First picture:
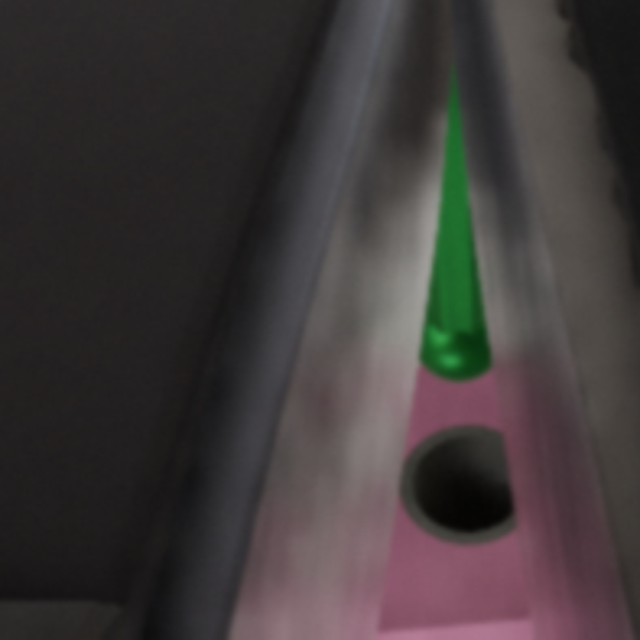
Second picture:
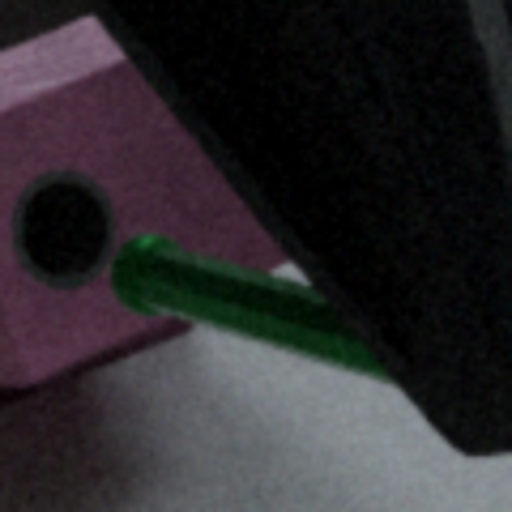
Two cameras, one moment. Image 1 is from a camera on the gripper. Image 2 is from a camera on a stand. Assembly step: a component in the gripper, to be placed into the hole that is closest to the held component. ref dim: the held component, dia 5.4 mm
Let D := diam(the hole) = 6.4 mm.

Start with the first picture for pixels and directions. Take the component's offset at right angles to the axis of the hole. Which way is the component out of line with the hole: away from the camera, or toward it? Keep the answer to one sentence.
It is out of line away from the camera.
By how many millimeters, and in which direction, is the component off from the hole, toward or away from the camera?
2.8 mm away from the camera
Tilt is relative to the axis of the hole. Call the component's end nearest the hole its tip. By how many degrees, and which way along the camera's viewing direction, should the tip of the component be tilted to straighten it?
10° away from the camera
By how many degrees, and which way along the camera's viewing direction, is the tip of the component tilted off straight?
10° toward the camera
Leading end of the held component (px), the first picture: (459, 369)
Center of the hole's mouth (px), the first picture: (468, 483)
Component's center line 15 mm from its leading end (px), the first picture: (452, 151)
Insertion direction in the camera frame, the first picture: [0.04, 0.80, 0.60]
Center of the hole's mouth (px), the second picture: (64, 229)
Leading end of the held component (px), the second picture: (129, 268)
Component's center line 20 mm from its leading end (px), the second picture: (304, 320)
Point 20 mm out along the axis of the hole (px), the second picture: (220, 226)
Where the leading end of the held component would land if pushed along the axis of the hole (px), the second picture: (79, 268)
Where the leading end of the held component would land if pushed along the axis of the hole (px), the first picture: (462, 442)
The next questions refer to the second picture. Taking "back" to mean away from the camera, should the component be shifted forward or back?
forward
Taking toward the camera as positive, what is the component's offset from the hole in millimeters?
-1.1 mm
